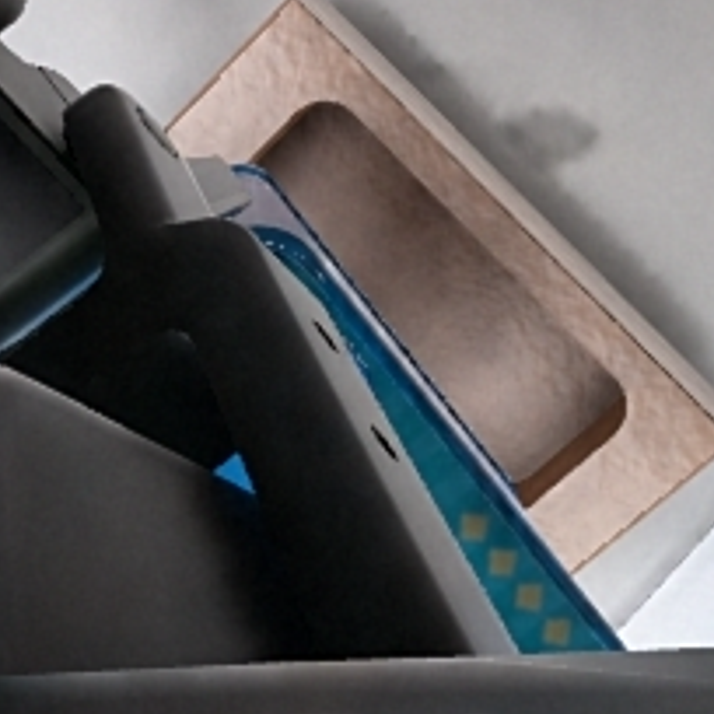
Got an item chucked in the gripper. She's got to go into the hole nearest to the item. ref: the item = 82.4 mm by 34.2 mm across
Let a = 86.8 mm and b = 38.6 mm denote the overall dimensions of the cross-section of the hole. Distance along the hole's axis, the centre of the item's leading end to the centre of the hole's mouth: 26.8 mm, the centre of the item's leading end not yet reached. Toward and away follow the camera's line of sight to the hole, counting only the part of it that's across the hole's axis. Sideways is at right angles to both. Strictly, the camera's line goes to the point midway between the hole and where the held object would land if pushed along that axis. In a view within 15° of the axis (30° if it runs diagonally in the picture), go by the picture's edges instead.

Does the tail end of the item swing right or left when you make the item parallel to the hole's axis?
Left
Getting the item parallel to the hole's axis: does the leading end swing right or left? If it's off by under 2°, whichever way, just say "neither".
Right
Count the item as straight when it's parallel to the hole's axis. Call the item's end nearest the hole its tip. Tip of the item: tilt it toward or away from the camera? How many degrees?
Toward, 12°
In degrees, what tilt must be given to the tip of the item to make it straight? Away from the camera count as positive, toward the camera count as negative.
-12°
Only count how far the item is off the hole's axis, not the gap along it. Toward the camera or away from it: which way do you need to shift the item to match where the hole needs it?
Toward
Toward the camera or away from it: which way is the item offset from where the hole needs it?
Away
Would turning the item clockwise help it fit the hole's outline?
No.
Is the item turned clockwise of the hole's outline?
Yes.
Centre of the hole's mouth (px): (411, 311)
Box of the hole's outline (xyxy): [191, 83, 646, 534]
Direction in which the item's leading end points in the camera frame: [-0.07, -0.06, 1.00]
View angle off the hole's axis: 17°
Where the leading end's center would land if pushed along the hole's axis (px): (342, 346)
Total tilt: 17°
